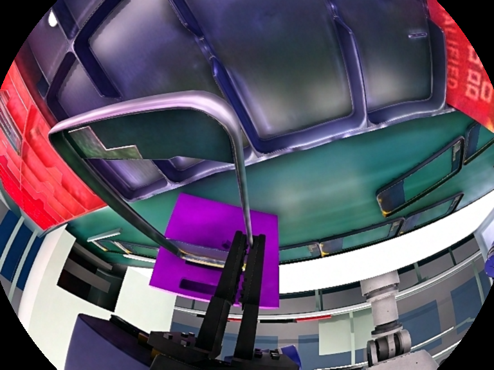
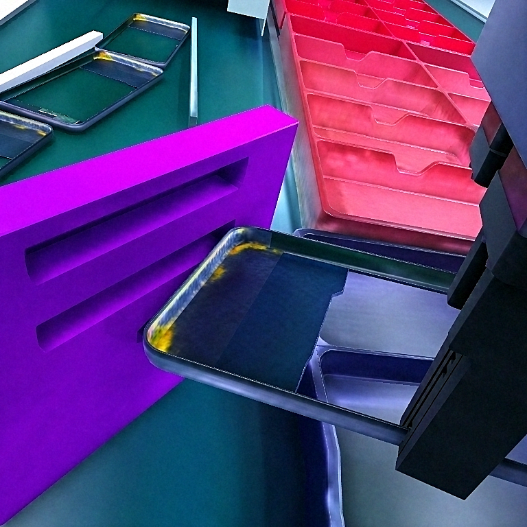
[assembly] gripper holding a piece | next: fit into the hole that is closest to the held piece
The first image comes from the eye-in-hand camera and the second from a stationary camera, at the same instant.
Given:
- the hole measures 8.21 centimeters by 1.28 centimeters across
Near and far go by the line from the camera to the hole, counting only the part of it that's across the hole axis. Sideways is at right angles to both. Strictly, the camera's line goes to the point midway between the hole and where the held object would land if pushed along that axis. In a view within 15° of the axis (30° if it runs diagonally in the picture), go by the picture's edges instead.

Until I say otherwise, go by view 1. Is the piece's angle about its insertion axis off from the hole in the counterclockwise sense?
No.
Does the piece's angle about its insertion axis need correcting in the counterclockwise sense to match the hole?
Yes.
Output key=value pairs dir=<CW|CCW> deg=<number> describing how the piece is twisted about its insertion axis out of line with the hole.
dir=CW deg=4
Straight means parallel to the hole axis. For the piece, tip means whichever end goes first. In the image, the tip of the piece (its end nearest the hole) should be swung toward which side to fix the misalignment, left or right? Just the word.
left
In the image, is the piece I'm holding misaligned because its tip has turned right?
Yes
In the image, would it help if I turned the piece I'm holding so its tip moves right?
No
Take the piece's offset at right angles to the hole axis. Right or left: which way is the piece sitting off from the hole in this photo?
left
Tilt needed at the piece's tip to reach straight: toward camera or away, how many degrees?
Toward, 15°
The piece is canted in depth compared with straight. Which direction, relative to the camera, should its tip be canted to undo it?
Toward the camera
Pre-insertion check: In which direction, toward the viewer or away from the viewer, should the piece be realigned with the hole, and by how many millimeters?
Away from the viewer, 3.8 mm
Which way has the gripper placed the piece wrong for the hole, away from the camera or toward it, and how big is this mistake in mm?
Toward the camera, 3.8 mm.
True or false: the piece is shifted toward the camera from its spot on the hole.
True
